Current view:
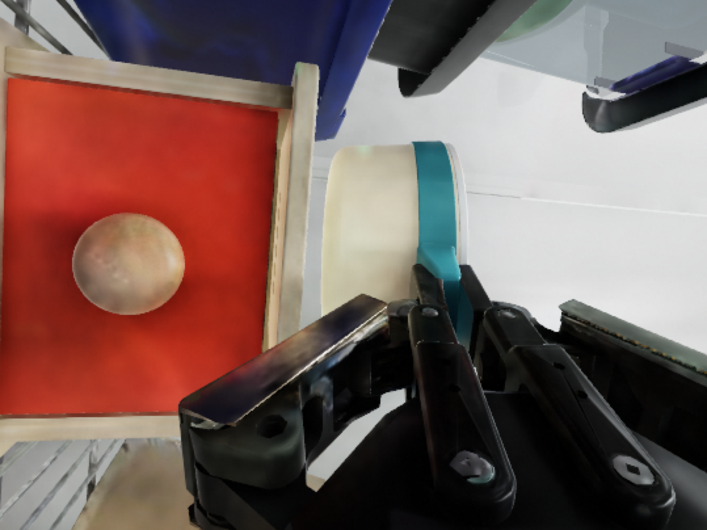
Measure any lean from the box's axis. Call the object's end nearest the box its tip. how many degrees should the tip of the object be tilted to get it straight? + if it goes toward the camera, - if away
+14°

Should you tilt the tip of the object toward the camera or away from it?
toward

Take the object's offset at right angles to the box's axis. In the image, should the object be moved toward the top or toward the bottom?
Top

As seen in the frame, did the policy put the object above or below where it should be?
Below

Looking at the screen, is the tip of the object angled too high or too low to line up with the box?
Too low

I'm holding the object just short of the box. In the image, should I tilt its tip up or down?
Up

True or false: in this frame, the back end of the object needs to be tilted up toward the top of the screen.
False
